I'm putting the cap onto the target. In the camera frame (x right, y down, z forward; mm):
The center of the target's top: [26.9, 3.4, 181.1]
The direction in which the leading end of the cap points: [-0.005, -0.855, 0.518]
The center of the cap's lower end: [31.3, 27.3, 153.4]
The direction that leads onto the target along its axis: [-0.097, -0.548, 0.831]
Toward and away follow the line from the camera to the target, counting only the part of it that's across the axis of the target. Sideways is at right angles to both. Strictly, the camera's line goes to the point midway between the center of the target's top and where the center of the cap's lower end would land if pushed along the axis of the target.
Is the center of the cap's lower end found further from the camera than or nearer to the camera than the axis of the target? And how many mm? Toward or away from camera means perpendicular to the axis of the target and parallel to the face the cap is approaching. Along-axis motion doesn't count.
4.7 mm further
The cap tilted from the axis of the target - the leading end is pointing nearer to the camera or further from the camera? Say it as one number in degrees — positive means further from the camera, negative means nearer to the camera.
-22
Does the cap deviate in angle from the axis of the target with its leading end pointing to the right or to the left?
Right
